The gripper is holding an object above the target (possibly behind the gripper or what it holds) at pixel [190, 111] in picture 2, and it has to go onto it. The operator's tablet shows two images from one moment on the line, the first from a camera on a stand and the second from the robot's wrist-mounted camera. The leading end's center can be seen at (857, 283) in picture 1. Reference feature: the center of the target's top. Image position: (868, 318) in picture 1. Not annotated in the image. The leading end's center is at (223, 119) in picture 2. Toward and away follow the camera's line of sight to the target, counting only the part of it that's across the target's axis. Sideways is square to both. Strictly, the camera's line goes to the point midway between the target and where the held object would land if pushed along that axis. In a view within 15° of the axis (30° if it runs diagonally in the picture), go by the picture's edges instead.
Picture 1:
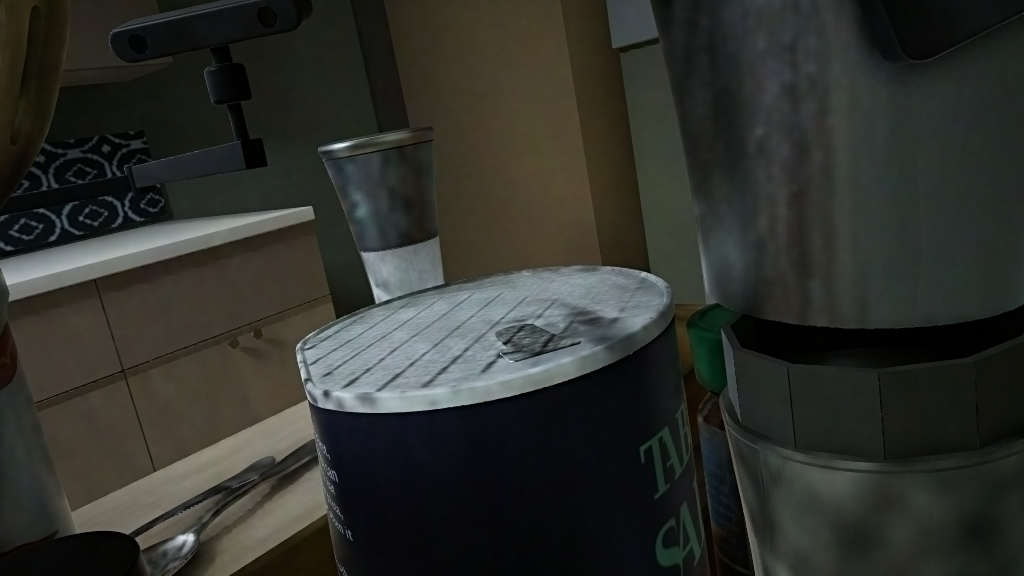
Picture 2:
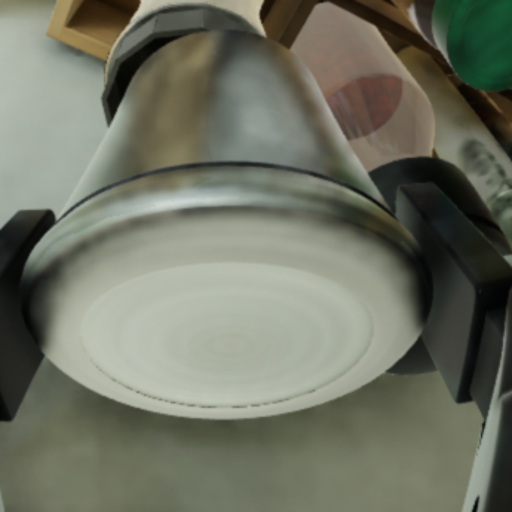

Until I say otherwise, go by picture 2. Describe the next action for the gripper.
Tilt the object's tail end 4 deg to the near side, pivoting on its leading end. Shift the object 8.1 mm left. Then slide it straight on.
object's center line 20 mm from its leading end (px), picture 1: (857, 159)
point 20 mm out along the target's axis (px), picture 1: (858, 189)
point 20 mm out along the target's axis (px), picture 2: (185, 159)
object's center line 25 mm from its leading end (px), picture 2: (224, 192)
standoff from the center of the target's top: 3.4 mm
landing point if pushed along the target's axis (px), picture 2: (223, 112)
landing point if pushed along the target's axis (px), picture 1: (859, 303)
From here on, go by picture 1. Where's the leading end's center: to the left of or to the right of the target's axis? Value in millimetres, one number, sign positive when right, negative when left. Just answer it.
-1.1
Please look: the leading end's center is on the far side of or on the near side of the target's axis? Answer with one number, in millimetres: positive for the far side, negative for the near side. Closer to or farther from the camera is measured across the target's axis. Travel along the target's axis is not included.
8.0
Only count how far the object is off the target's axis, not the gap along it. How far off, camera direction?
8.0 mm too far from the camera.
